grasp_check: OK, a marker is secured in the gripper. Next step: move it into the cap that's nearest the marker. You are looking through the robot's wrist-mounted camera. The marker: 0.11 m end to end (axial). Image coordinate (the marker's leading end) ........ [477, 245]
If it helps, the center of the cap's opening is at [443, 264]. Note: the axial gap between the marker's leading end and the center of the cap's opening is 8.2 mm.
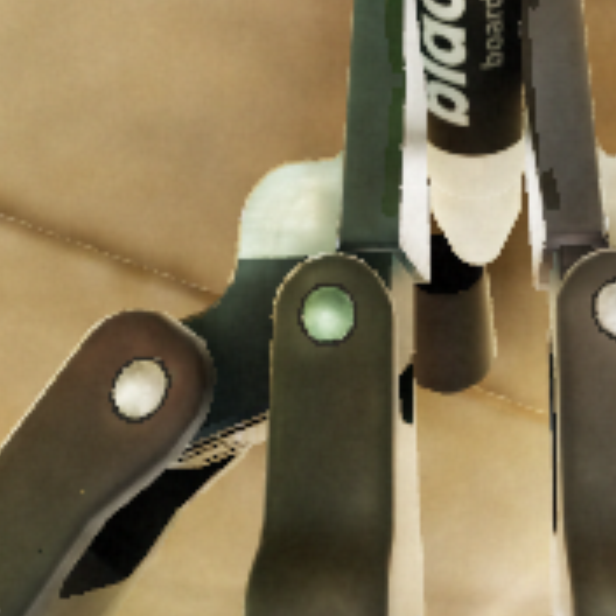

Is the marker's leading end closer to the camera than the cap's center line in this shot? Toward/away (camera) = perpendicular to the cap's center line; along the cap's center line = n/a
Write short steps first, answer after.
Leading end at [477, 245], cap at [443, 264]
Gap along the axis ≈ 8.2 mm
Pushed straight in, it lands at [477, 279]
Its miss has a component of 15.5 px closer to the camera
Scale that way ≈ 4.27 px/mm
Offset = 15.5 / 4.27 = 3.6 mm
Answer: yes
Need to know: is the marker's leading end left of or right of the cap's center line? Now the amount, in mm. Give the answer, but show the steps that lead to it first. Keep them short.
Leading end at [477, 245], cap at [443, 264]
Gap along the axis ≈ 8.2 mm
Pushed straight in, it lands at [477, 279]
Its miss has a component of 33.3 px right
Scale that way ≈ 5.62 px/mm
Offset = 33.3 / 5.62 = 5.9 mm
Answer: 5.9 mm right
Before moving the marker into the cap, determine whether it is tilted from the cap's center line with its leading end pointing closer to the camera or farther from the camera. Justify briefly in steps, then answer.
Leading end at [477, 245]
30 mm back along its center line: [473, 110]
If it were straight, that would be at [476, 102]
The difference has a component of 7.4 px closer to the camera
At about 3.88 px/mm, that's 7.4 / 3.88 = 1.9 mm
Its rear end leans asin(1.9 / 30) = 4° that way, so its leading end points farther from the camera
Answer: farther
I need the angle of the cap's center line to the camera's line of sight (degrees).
44
